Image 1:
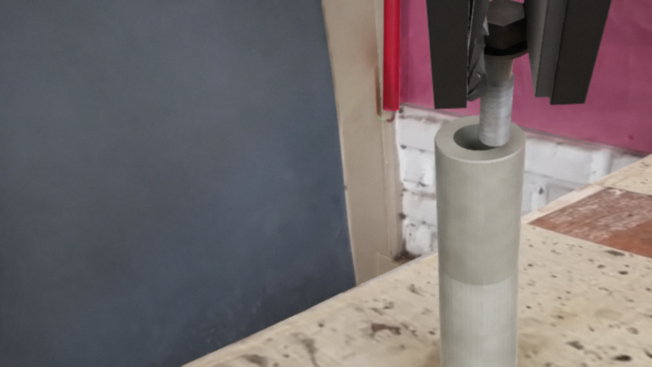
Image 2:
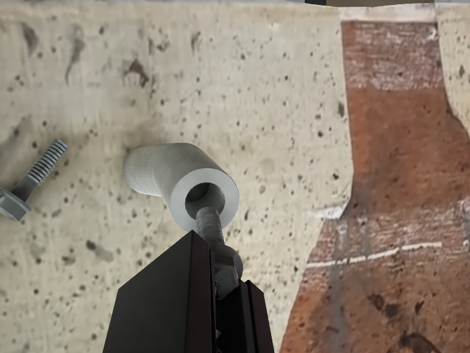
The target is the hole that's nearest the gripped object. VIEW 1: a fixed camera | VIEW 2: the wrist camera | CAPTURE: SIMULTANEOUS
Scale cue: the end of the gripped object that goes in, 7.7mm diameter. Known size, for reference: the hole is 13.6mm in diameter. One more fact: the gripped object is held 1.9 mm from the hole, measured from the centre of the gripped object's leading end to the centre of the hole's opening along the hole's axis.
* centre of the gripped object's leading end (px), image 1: x=494, y=135
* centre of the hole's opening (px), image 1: x=479, y=136
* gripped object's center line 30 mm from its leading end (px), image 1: x=499, y=39
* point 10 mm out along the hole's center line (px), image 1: x=479, y=103
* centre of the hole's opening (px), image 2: x=205, y=202
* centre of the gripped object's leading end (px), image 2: x=207, y=217
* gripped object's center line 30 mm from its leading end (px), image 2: x=215, y=267
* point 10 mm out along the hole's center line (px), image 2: x=212, y=211
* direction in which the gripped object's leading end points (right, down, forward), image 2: [-0.12, -0.40, 0.91]
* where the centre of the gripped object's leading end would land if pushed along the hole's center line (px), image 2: x=206, y=215
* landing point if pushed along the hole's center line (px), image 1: x=494, y=142

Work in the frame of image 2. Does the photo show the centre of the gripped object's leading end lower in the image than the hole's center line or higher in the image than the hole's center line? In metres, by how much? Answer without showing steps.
lower, 0.0046 m

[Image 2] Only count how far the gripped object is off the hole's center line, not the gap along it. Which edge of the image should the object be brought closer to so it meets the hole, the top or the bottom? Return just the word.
top

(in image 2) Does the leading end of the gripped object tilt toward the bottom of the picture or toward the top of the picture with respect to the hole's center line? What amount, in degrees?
up, 9°

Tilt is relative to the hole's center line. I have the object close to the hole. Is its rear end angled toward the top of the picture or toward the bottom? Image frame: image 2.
Bottom

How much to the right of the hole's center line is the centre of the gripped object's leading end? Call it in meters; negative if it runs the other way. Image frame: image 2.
0.0003

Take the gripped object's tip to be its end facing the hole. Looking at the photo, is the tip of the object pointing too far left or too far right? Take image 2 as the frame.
It's pointing too far right.

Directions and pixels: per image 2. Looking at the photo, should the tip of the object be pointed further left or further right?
It should be pointed further left.

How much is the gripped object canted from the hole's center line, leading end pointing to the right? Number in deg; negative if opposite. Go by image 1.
-1

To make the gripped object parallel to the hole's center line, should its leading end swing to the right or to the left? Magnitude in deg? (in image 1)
right, 1°
